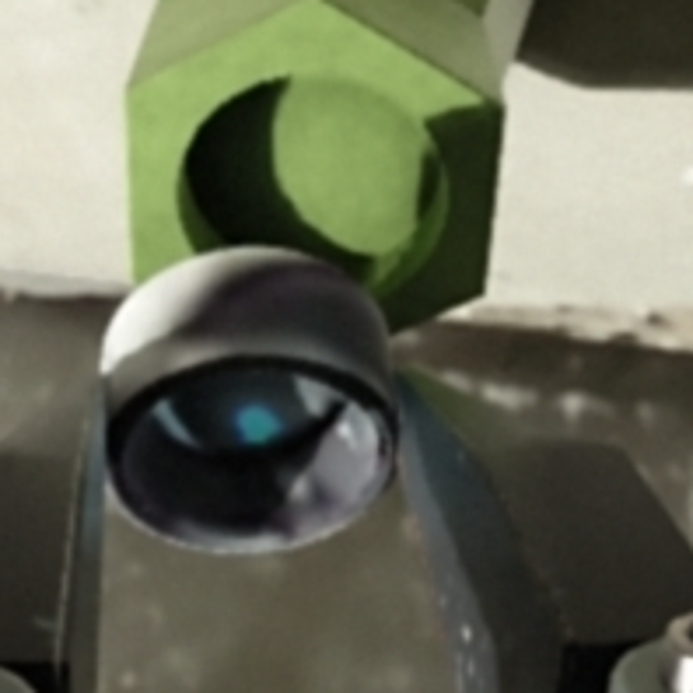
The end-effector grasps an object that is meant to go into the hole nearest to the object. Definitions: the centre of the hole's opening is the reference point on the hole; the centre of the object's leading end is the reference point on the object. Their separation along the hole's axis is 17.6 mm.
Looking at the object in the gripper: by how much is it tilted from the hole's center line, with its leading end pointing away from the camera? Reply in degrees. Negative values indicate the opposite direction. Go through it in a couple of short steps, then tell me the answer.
Leading end at [246, 350]
10 mm back along its center line: [251, 422]
If it were straight, that would be at [239, 407]
The difference has a component of 15.0 px away from the camera
At about 8.06 px/mm, that's 15.0 / 8.06 = 1.9 mm
Its tail end leans asin(1.9 / 10) = 11° that way, so its leading end points toward the camera
Answer: -11

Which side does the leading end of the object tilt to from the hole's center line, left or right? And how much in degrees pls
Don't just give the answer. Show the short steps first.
Leading end at [246, 350]
10 mm back along its center line: [251, 422]
If it were straight, that would be at [239, 407]
The difference has a component of 12.7 px right
At about 10.1 px/mm, that's 12.7 / 10.1 = 1.3 mm
Its tail end leans asin(1.3 / 10) = 7° that way, so its leading end points left
Answer: Left, 7°

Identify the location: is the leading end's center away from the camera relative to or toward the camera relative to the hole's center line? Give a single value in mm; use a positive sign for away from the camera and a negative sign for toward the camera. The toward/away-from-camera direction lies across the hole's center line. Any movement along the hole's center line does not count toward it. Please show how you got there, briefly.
Leading end at [246, 350], hole at [311, 199]
Gap along the axis ≈ 17.6 mm
Pushed straight in, it lands at [255, 265]
Its miss has a component of 69.9 px away from the camera
Scale that way ≈ 7.67 px/mm
Offset = 69.9 / 7.67 = 9.1 mm
Answer: 9.1

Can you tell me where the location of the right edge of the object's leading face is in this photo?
[386, 349]

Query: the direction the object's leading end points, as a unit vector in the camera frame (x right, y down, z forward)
[-0.01, -0.67, 0.74]
